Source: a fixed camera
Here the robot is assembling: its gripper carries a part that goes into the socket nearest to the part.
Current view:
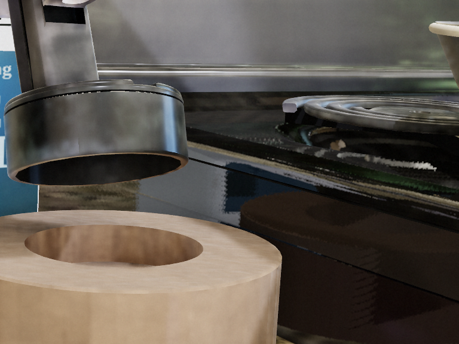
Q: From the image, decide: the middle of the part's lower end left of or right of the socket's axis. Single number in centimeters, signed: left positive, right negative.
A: 0.58
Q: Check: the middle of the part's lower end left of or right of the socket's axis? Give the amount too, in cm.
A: left, 0.58 cm
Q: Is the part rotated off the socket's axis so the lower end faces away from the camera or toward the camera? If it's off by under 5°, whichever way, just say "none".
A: toward
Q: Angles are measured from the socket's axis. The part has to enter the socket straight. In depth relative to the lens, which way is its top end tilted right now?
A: Away from the lens
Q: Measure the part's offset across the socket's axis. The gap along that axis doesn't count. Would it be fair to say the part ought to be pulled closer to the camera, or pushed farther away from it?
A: pushed
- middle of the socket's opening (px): (114, 244)
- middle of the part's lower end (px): (99, 170)
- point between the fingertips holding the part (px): (61, 96)
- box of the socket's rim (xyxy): [24, 224, 203, 267]
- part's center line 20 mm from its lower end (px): (94, 107)
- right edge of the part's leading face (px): (188, 163)
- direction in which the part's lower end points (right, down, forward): [0.10, 0.98, -0.16]
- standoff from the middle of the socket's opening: 2.42 cm
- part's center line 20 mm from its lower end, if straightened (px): (102, 105)
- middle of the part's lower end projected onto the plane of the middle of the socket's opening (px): (96, 247)
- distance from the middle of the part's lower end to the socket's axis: 0.75 cm
